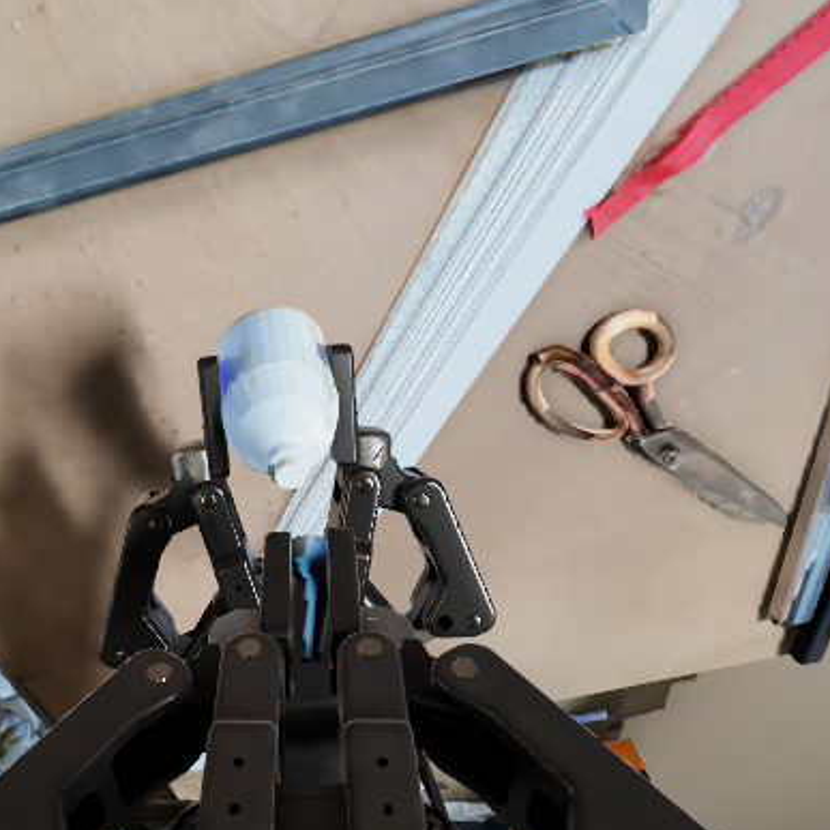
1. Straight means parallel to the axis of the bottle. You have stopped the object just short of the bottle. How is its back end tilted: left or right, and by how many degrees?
Left, 10°
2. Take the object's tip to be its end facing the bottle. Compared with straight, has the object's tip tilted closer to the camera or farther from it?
Closer to the camera.
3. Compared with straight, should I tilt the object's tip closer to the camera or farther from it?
Farther from the camera.
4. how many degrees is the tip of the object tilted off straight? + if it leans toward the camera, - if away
+12°
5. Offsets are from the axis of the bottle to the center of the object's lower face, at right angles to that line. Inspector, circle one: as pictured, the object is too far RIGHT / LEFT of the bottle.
Right
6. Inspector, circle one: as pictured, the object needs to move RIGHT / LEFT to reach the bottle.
Left
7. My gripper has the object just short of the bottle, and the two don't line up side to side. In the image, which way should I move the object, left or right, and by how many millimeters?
Left, 2 mm
